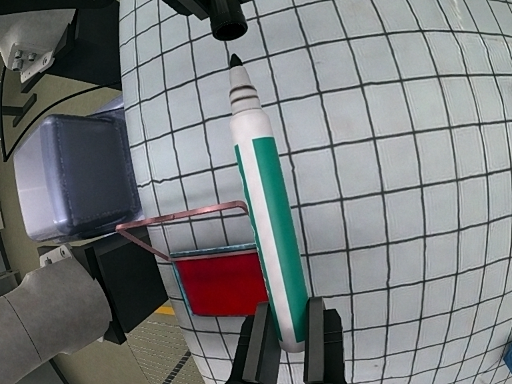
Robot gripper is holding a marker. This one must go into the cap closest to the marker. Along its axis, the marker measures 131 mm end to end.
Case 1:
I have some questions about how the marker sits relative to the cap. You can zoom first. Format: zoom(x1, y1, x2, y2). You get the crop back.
zoom(170, 0, 290, 120)
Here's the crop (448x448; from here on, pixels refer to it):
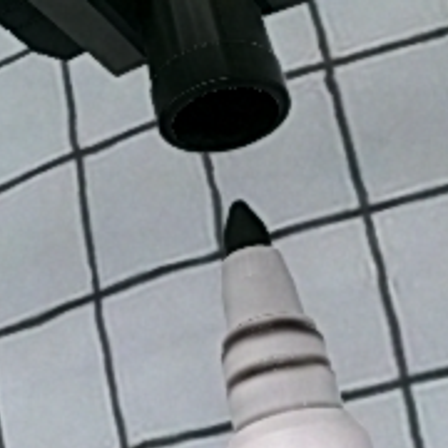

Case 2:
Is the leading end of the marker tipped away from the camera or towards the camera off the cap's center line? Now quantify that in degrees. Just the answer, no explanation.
2° away

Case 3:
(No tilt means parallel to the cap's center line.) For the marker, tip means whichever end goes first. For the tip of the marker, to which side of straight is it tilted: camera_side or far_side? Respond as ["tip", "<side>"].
["tip", "far_side"]

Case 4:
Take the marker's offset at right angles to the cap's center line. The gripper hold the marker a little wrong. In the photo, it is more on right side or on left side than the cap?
Left side
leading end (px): (237, 202)
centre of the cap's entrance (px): (225, 119)
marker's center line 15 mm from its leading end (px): (263, 312)
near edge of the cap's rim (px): (218, 90)
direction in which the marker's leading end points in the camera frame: [-0.22, -0.98, -0.02]

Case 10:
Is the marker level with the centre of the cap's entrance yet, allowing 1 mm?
no
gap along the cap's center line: 11 mm
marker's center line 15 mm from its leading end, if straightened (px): (265, 314)
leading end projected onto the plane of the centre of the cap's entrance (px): (218, 126)
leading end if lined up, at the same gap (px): (245, 196)
